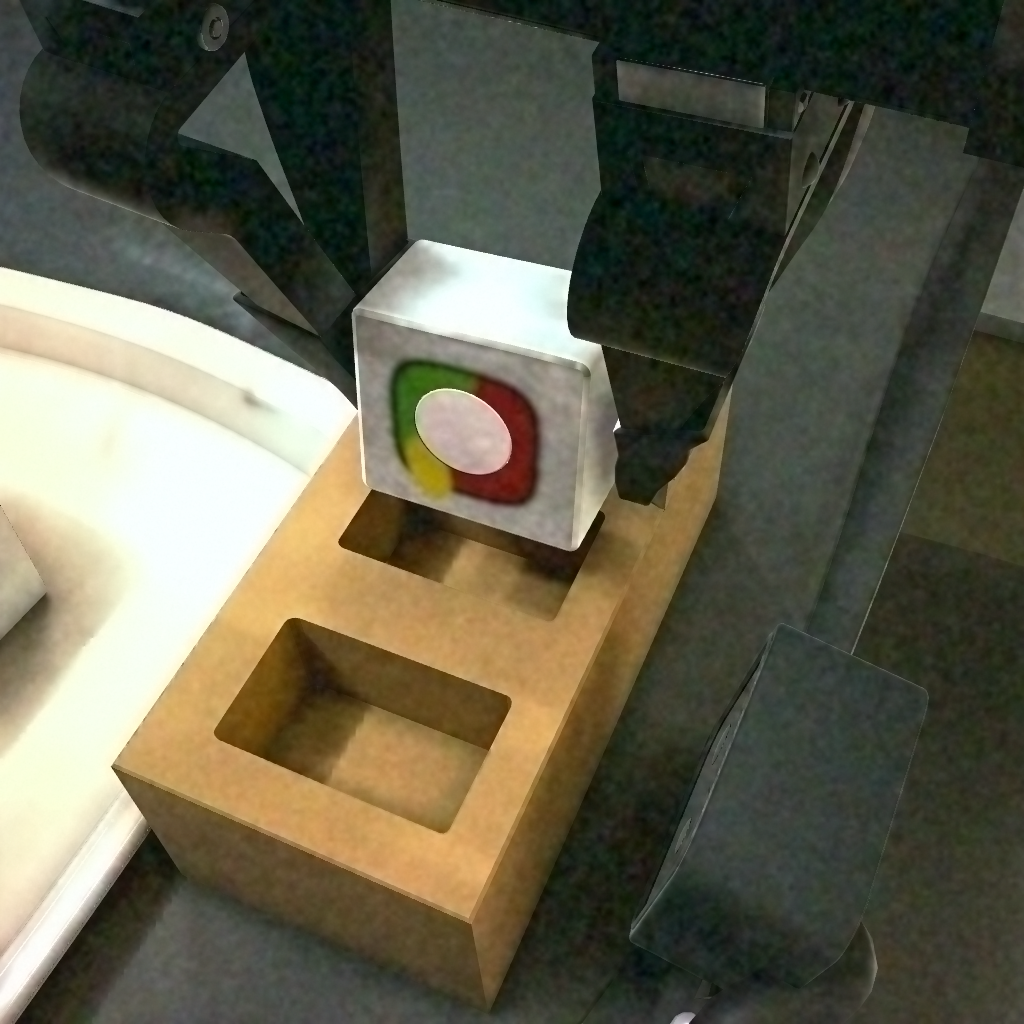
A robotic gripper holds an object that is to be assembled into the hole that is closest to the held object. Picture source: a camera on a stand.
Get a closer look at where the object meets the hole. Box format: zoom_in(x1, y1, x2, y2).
zoom_in(280, 240, 830, 790)
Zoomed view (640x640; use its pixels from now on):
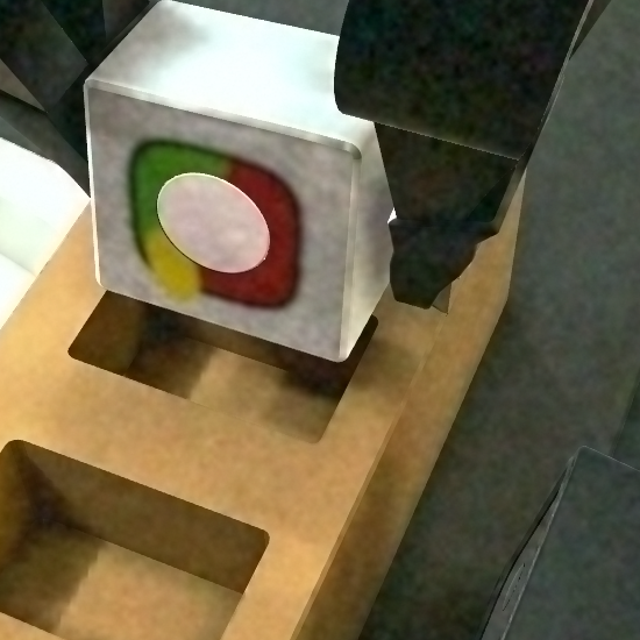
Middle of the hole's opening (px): [223, 336]
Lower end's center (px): [247, 280]
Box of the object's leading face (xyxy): [94, 203, 398, 368]
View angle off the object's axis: 48 deg
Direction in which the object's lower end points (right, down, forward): [-0.02, 0.72, 0.69]
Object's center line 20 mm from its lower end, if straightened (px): [239, 183]
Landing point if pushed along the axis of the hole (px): [251, 329]
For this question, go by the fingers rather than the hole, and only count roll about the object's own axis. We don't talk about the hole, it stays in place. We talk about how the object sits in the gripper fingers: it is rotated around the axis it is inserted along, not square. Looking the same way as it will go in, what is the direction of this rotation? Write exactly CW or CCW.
CCW
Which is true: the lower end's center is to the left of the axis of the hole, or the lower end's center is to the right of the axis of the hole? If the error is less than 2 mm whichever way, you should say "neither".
Right
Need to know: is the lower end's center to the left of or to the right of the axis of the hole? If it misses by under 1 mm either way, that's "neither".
Right
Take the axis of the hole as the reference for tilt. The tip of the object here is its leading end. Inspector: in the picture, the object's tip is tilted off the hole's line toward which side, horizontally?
Left
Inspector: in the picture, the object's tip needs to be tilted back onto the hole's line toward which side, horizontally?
Right
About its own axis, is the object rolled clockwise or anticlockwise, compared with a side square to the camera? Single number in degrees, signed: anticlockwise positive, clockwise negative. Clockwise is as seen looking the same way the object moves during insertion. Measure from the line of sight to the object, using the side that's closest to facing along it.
-23
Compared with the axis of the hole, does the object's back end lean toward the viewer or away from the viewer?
Away
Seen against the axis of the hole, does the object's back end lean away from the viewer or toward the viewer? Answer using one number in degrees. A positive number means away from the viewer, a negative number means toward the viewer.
8
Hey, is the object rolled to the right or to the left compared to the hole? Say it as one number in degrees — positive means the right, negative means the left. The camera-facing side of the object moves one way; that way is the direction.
1
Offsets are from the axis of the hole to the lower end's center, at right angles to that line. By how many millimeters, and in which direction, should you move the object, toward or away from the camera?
0.8 mm toward the camera
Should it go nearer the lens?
Yes
